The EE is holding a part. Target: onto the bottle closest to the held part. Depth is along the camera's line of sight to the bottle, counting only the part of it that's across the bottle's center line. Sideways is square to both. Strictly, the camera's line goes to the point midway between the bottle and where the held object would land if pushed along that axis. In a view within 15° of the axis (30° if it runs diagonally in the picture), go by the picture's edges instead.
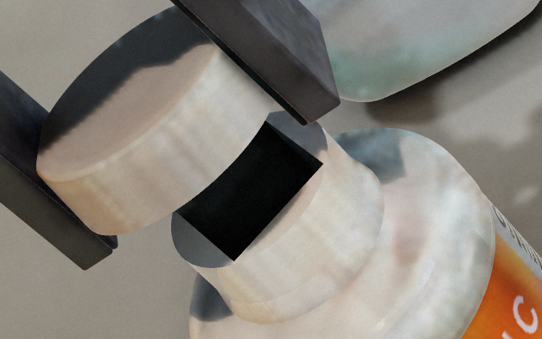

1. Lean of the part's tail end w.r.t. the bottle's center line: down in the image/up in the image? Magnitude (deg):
up, 3°
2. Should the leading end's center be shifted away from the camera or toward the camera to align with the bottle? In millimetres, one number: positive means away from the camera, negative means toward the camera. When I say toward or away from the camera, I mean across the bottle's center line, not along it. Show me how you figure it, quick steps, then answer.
Leading end at (180, 142), bottle at (248, 187)
Gap along the axis ≈ 15.3 mm
Pushed straight on, it lands at (236, 197)
Its miss has a component of 1.6 px away from the camera
Scale that way ≈ 3.66 px/mm
Offset = 1.6 / 3.66 = 0.4 mm
=> -0.4
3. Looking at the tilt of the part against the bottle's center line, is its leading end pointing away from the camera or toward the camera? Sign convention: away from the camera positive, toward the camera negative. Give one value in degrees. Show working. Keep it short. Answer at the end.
Leading end at (180, 142)
10 mm back along its center line: (140, 98)
If it were straight, that would be at (141, 104)
The difference has a component of 6.8 px away from the camera
At about 3.52 px/mm, that's 6.8 / 3.52 = 1.9 mm
Its tail end leans asin(1.9 / 10) = 11° that way, so its leading end points toward the camera
=> -11
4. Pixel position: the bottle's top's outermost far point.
(208, 149)
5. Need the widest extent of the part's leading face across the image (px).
249 px
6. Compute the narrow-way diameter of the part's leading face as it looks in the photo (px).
97 px
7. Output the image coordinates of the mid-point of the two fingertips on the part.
(207, 151)
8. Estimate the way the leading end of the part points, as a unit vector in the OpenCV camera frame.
[0.58, 0.67, 0.46]
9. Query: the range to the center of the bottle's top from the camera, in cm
37.1 cm
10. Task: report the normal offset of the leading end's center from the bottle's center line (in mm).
2.5 mm
